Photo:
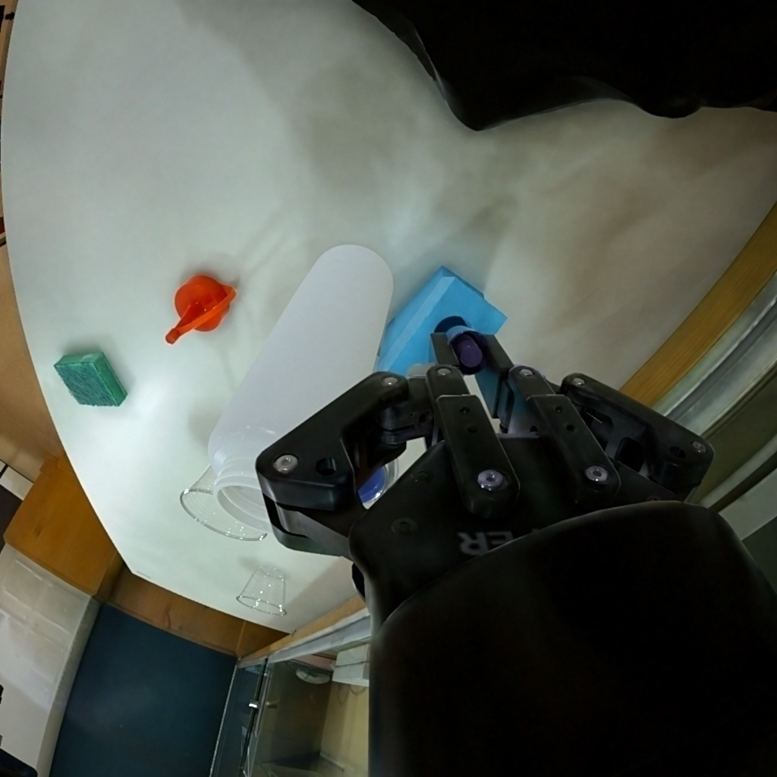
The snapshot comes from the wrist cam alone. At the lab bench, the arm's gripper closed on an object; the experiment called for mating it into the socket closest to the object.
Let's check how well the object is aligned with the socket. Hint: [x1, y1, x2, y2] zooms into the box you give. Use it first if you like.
[400, 270, 500, 370]
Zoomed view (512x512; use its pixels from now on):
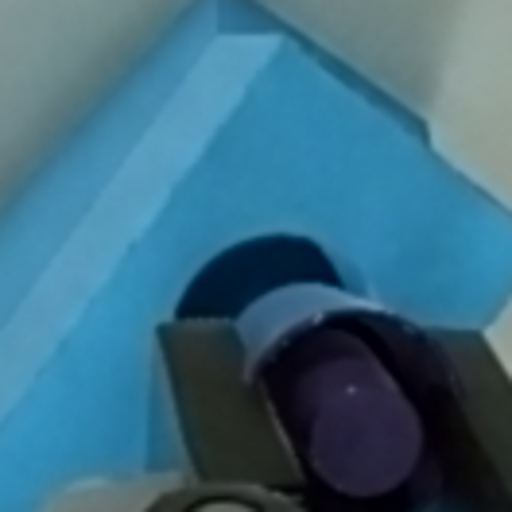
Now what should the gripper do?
Tilt the object's rear end 2.0° right and 2.2° up in the image, pivoting on its leading end. Then slide it straight in.
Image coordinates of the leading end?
[304, 367]
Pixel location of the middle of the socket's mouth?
[280, 345]
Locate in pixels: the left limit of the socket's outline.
[169, 344]
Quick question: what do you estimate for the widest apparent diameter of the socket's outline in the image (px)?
223 px
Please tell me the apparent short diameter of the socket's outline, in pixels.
216 px
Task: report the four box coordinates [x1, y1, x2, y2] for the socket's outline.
[169, 234, 388, 454]
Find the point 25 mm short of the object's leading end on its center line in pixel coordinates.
[358, 431]
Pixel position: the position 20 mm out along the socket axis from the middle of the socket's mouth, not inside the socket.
[325, 381]
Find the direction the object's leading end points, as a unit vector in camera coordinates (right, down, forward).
[0.01, -0.32, 0.95]
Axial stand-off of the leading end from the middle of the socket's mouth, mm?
Unclear when looking along the axis: roughly 0 to 16 mm. A side view would help.
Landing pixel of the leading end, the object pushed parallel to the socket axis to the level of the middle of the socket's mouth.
[278, 347]
